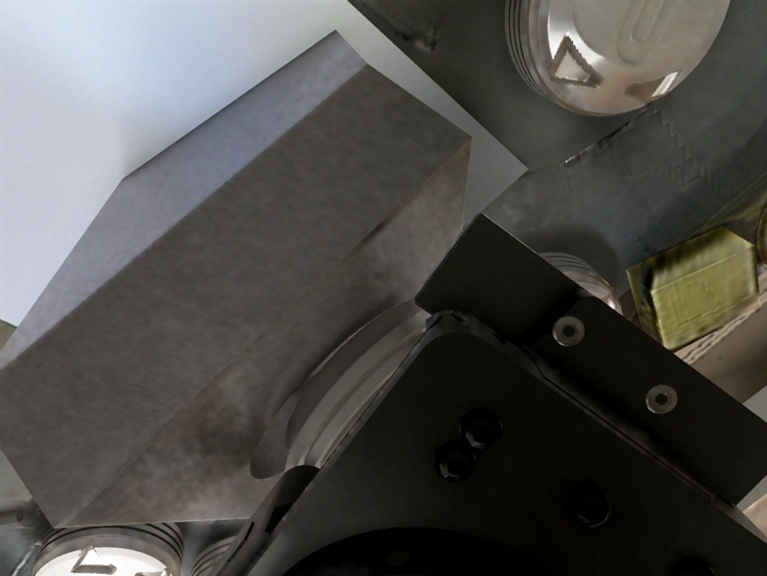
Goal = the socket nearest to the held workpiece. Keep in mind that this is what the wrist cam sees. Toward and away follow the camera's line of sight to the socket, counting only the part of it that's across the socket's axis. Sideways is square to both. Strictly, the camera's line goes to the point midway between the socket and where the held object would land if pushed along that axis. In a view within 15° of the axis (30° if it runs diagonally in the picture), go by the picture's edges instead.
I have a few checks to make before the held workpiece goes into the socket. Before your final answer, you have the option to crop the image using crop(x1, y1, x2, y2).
crop(200, 120, 610, 530)
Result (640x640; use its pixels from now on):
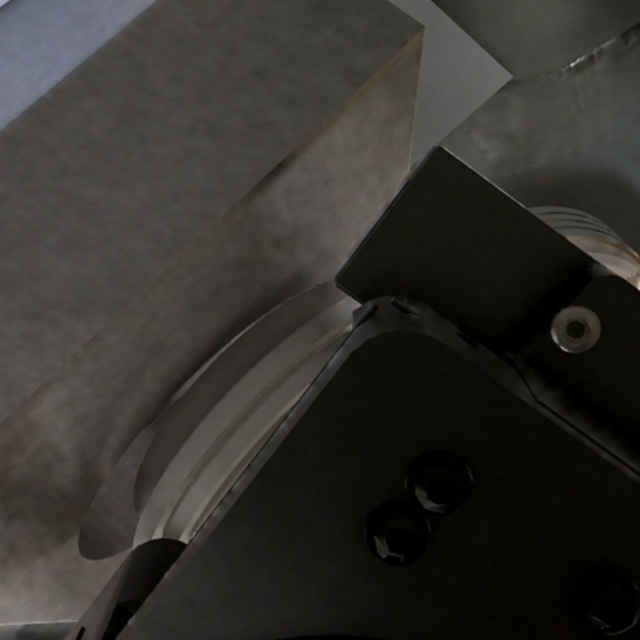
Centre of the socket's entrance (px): [226, 421]
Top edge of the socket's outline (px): [349, 293]
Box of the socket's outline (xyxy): [78, 281, 350, 560]
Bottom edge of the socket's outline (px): [93, 560]
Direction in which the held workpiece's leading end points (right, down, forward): [-0.67, -0.60, 0.45]
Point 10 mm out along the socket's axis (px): [256, 452]
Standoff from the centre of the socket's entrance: 7 mm
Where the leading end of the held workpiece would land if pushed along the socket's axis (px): [244, 384]
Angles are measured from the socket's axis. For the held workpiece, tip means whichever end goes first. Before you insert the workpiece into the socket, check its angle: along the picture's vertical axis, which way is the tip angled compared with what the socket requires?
Up
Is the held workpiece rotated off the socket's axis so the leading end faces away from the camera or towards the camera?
Away
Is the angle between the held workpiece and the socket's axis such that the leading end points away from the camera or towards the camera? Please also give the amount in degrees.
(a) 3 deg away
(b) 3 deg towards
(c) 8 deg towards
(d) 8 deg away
d
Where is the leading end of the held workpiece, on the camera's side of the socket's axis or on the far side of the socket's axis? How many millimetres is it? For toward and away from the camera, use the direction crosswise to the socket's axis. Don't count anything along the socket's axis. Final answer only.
Camera's side, 11 mm
